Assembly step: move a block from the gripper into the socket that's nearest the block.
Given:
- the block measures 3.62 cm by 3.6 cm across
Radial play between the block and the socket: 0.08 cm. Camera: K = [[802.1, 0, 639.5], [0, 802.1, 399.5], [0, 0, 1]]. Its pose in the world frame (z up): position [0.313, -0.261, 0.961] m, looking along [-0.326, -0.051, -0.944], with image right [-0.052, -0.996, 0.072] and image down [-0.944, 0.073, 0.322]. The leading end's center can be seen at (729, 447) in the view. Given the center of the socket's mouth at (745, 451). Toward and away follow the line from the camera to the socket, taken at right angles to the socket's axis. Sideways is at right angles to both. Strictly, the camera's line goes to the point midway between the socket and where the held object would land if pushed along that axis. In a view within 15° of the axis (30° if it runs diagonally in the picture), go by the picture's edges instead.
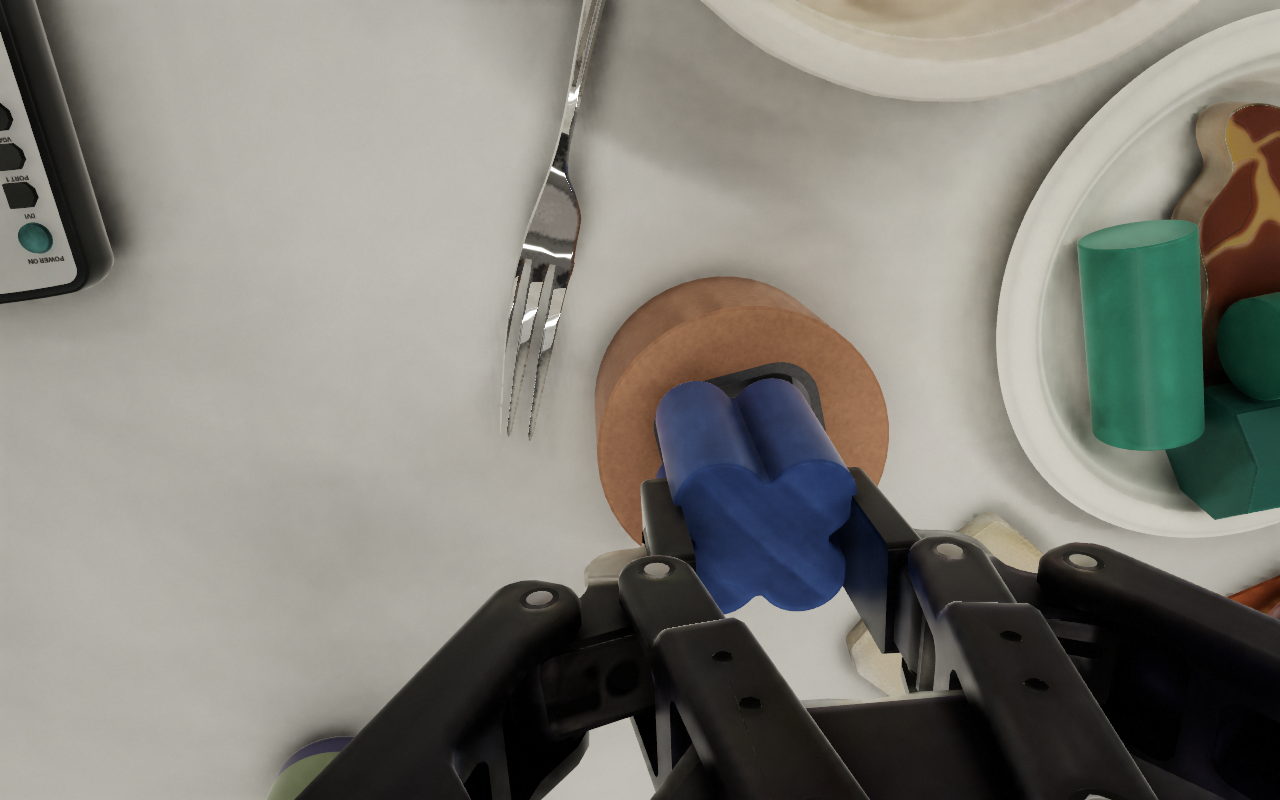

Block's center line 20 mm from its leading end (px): (745, 491)
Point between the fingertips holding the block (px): (748, 510)
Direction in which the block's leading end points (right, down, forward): [-0.08, -0.43, 0.90]
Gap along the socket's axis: 11 mm
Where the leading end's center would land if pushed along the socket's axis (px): (721, 431)
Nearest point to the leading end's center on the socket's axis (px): (753, 468)
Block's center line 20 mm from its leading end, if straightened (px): (745, 481)
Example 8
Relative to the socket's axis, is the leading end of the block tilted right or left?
Right
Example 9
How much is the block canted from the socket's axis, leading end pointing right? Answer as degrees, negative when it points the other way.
+3
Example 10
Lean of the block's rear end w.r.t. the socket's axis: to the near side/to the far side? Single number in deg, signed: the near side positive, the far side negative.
-6
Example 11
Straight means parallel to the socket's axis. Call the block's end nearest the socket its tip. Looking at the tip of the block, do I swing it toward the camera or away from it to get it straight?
Away
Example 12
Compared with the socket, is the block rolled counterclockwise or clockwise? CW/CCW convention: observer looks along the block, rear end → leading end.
Clockwise
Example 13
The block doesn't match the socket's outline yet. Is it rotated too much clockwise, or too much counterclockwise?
It's rotated too much clockwise.
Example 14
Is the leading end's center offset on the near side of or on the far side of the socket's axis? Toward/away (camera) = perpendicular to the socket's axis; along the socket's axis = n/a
Near side
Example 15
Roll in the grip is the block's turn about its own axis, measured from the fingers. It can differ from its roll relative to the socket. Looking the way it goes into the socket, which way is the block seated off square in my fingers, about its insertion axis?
Clockwise
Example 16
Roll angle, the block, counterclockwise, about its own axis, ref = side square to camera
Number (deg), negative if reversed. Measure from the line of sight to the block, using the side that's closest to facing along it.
-20
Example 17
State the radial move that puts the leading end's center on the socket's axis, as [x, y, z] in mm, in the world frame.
[-6.0, -5.9, 0.0]
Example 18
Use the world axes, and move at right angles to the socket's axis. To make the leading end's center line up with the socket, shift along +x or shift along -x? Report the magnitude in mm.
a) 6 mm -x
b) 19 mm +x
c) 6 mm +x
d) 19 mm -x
a
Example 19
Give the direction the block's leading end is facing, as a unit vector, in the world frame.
[0.11, 0.00, -0.99]
